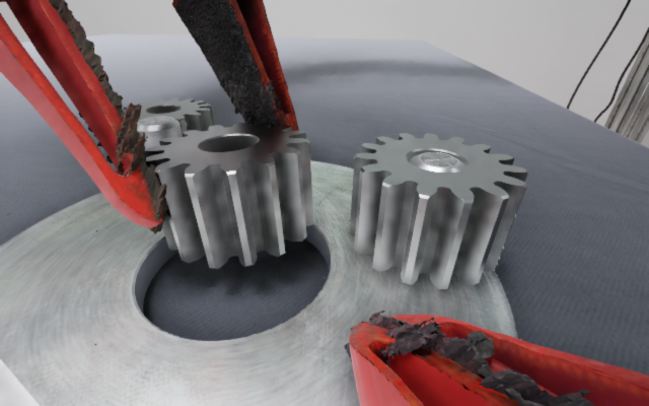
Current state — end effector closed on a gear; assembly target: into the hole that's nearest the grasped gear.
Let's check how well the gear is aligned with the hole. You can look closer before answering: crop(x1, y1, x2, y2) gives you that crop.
crop(20, 6, 420, 406)
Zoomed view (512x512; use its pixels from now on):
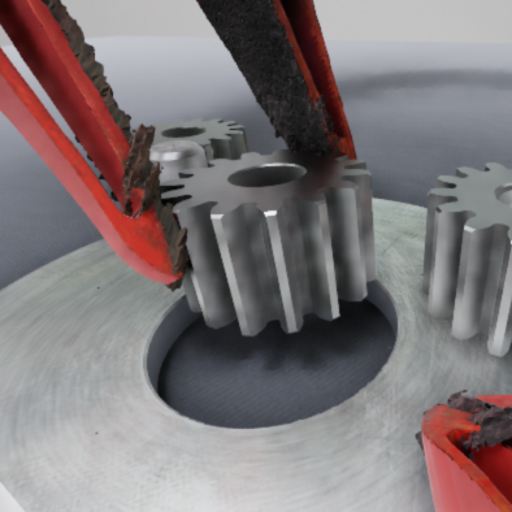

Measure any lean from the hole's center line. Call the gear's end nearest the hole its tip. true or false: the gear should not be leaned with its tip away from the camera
false

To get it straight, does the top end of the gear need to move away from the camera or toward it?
Toward

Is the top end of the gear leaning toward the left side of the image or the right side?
Left side

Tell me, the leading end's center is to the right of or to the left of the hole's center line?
Right

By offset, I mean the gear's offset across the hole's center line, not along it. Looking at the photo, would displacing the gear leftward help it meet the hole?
Yes

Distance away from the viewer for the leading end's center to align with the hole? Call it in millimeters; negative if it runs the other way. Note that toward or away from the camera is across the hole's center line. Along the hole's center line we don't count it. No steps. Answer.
-11.7

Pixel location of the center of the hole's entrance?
(279, 321)

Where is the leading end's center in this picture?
(286, 278)

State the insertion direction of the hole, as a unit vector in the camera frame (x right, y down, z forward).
[-0.01, 0.86, 0.52]

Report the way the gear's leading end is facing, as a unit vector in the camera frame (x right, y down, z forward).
[0.04, 0.88, 0.48]

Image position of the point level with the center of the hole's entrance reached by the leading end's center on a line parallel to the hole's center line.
(288, 288)

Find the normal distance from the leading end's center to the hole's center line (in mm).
12.1 mm
